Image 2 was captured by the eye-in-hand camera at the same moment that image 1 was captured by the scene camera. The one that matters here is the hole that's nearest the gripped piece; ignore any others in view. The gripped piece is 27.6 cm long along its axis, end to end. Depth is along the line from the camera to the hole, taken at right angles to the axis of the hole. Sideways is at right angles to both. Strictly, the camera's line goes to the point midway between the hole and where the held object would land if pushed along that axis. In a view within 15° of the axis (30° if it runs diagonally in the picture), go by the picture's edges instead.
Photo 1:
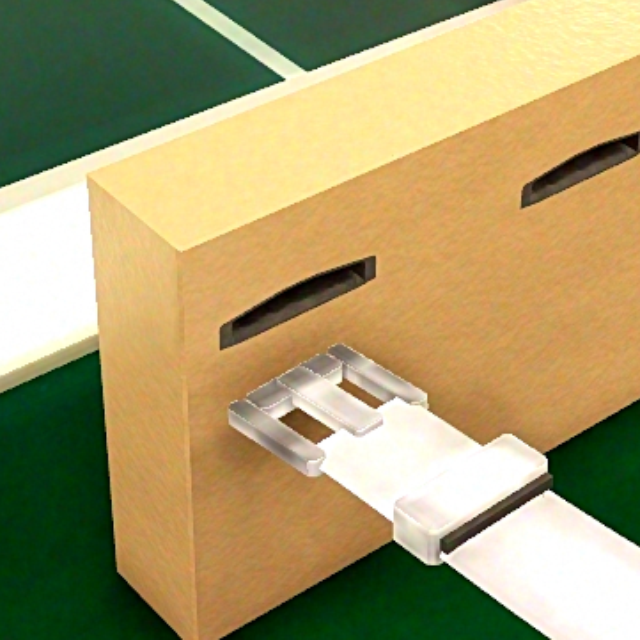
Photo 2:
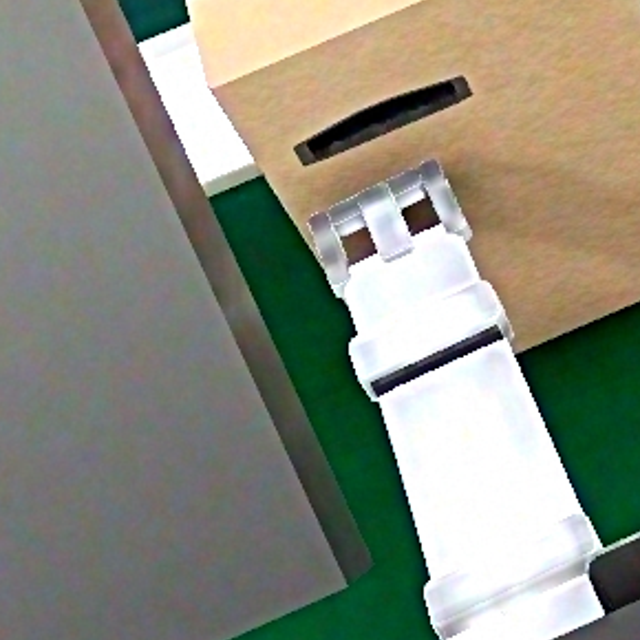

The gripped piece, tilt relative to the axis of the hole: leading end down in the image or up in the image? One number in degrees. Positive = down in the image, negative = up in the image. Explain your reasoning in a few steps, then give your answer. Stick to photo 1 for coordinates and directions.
Leading end at (282, 376)
50 mm back along its center line: (546, 557)
If it were straight, that would be at (537, 593)
The difference has a component of 34.2 px up in the image
At about 8.55 px/mm, that's 34.2 / 8.55 = 4.0 mm
Its rear end leans asin(4.0 / 50) = 5° that way, so its leading end points down in the image
Final answer: 5

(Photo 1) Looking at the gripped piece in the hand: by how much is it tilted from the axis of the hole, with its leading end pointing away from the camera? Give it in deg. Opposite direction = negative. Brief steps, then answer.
Leading end at (282, 376)
50 mm back along its center line: (546, 557)
If it were straight, that would be at (537, 593)
The difference has a component of 13.5 px toward the camera
At about 4.03 px/mm, that's 13.5 / 4.03 = 3.3 mm
Its rear end leans asin(3.3 / 50) = 4° that way, so its leading end points away from the camera
Final answer: 4
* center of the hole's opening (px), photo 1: (299, 298)
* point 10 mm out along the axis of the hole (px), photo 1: (346, 336)
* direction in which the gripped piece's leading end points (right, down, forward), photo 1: [-0.68, -0.39, 0.62]
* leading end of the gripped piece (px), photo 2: (373, 189)
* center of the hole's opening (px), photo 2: (381, 118)
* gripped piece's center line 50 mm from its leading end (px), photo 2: (448, 413)
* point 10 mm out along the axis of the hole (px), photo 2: (397, 163)
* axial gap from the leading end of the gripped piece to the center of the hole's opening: 3.5 mm
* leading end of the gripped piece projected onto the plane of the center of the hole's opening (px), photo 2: (368, 173)
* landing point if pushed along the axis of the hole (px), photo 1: (266, 362)

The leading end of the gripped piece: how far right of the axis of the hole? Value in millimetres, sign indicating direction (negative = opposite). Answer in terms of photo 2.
-4.2

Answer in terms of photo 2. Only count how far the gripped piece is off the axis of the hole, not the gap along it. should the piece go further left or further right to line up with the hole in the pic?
further right

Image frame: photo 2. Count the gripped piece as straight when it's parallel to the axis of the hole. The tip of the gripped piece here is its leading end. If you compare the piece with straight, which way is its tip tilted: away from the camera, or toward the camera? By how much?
Away from the camera, 6 degrees

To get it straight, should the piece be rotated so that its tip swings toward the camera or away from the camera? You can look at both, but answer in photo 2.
Toward the camera
